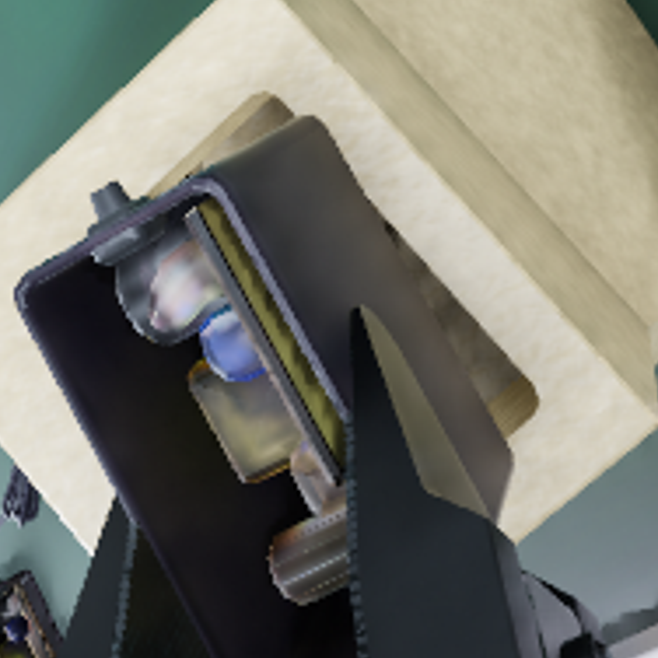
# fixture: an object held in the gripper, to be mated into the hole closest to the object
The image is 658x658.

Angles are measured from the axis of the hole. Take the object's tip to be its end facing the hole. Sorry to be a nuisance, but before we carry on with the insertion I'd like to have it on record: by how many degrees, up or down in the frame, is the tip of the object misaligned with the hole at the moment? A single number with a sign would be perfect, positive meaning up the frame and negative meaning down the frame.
+1.9°
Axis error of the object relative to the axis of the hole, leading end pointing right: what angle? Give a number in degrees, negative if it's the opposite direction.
+3.3
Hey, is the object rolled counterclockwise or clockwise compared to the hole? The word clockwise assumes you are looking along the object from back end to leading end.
clockwise
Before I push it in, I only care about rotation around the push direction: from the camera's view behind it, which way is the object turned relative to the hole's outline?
Clockwise
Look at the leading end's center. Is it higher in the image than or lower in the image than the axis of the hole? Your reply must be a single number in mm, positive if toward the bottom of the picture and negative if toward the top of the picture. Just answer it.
+1.8
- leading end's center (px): (330, 330)
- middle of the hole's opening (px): (321, 312)
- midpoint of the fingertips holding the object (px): (265, 364)
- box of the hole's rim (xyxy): [107, 81, 549, 547]
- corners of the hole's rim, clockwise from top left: (107, 228), (265, 81), (549, 403), (378, 547)
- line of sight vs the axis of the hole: 18.5 deg
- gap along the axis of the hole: 1.3 mm
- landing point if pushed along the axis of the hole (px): (332, 327)
